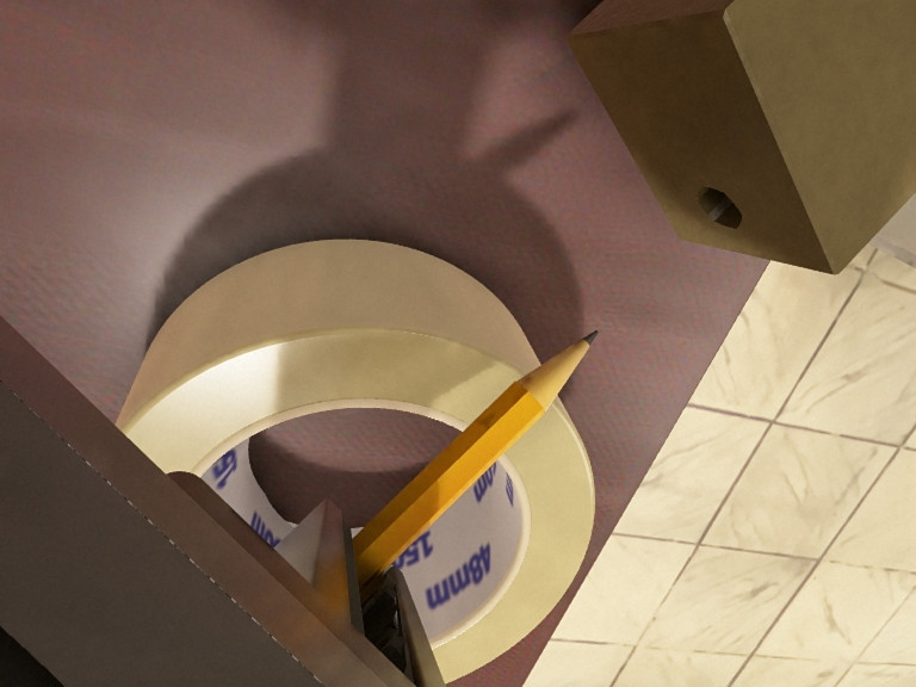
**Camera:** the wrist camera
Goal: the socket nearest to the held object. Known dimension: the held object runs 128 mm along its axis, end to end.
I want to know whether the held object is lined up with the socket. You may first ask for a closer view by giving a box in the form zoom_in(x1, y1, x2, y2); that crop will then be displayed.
zoom_in(450, 120, 790, 460)
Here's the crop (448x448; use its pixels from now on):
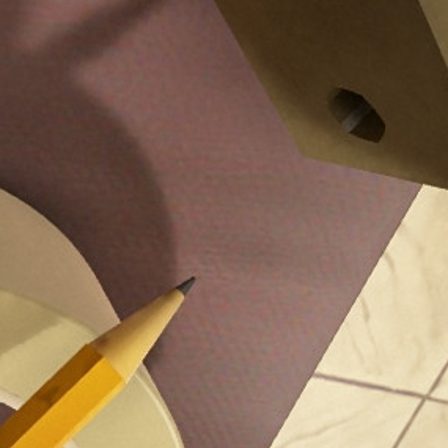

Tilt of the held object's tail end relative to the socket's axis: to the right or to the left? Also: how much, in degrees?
1° left

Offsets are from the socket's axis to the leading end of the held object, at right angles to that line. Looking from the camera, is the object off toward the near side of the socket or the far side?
Near side
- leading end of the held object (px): [194, 277]
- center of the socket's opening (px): [354, 114]
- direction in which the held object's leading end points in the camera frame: [0.72, -0.68, 0.11]
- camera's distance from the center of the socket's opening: 14.3 cm
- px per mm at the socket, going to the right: 7.0
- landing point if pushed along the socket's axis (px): [364, 104]
